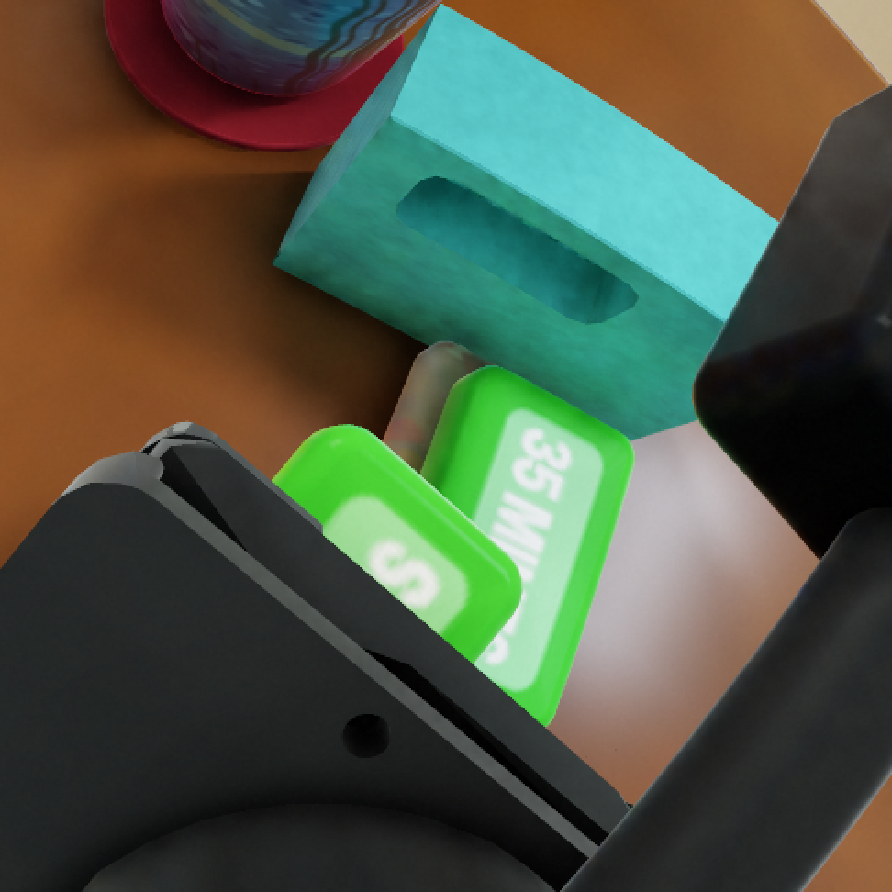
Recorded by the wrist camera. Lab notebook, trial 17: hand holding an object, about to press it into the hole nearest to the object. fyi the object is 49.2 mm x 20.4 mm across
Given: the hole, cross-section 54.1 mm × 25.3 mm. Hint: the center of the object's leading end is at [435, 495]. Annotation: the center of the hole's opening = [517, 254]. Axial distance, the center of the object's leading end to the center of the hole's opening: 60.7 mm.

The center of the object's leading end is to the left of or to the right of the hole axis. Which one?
right
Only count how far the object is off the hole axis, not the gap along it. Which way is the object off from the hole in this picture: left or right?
right
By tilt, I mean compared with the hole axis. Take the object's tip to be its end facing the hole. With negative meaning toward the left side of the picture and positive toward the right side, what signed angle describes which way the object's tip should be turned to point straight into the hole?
-18°
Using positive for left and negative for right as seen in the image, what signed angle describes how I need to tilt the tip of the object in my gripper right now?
18°
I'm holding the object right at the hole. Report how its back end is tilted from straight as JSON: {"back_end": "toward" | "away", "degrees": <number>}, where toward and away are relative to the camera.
{"back_end": "away", "degrees": 7}
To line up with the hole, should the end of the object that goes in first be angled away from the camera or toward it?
away
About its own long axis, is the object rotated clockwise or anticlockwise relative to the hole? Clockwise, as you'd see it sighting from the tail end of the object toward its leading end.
anticlockwise
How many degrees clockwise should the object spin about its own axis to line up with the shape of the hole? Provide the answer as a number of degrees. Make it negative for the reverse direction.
2
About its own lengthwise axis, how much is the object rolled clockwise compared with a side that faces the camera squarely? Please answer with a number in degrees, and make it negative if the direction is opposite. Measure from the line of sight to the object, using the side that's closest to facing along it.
13
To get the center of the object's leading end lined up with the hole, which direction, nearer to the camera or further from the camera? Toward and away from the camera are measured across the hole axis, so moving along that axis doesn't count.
further
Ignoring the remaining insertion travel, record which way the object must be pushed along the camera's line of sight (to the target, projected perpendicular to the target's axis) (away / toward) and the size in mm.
Away, 11.0 mm
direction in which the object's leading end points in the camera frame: [0.64, -0.77, -0.01]
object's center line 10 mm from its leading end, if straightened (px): [417, 544]
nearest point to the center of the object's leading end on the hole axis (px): [424, 508]
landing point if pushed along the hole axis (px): [531, 230]
